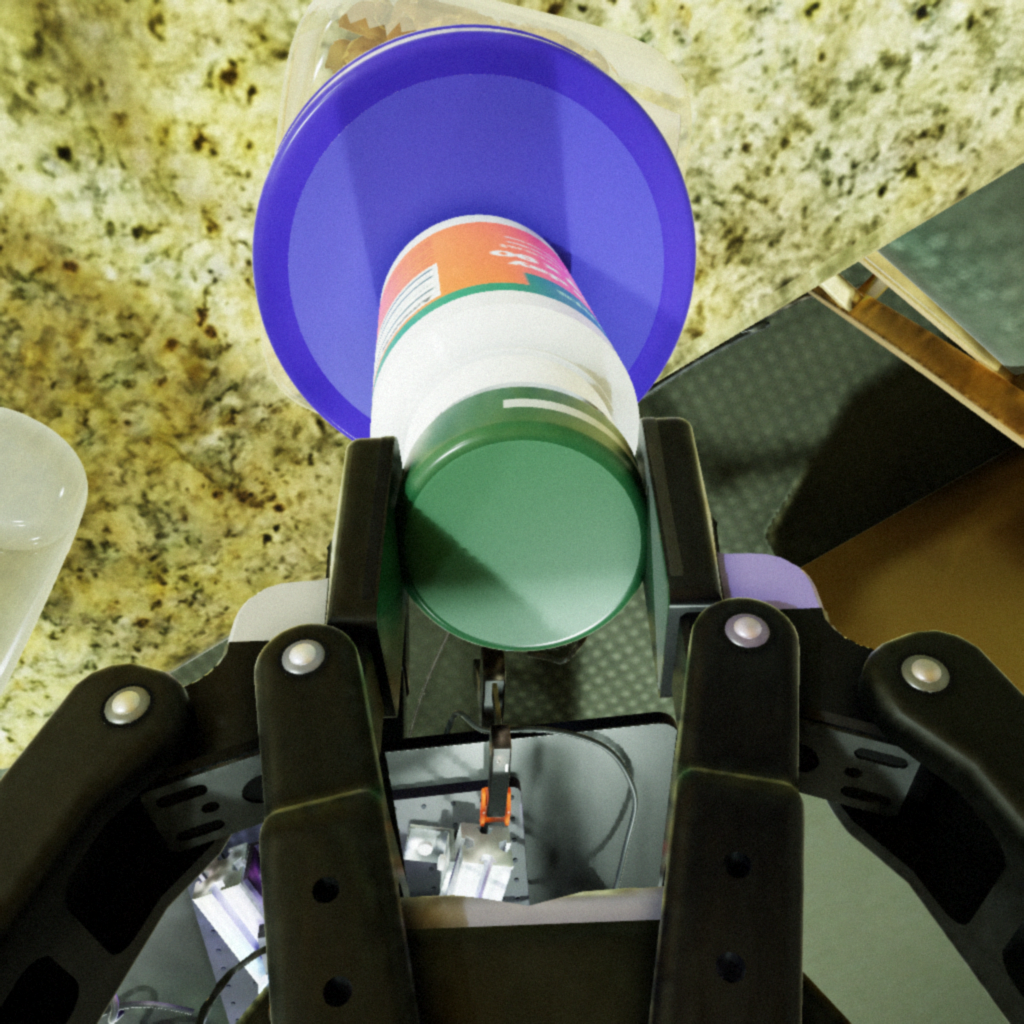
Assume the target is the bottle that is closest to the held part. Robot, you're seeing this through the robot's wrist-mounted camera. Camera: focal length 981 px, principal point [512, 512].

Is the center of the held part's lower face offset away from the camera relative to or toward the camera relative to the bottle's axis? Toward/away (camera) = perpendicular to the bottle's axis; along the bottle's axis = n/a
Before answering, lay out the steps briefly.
Leading end at [520, 500], bottle at [518, 489]
Gap along the axis ≈ 7.6 mm
Pushed straight on, it lands at [515, 479]
Its miss has a component of 10.1 px toward the camera
Scale that way ≈ 5.4 px/mm
Offset = 10.1 / 5.4 = 1.9 mm
Answer: toward
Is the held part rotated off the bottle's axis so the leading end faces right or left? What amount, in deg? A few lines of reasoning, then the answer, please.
Leading end at [520, 500]
10 mm back along its center line: [522, 531]
If it were straight, that would be at [527, 530]
The difference has a component of 5.6 px left
At about 6.71 px/mm, that's 5.6 / 6.71 = 0.8 mm
Its rear end leans asin(0.8 / 10) = 5° that way, so its leading end points right
Answer: right, 5 degrees
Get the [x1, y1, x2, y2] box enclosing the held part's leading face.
[399, 386, 641, 602]
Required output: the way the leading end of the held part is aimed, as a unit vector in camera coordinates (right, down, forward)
[-0.01, -0.47, 0.88]
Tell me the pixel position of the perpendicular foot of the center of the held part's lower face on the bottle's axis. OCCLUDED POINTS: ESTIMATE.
[523, 510]
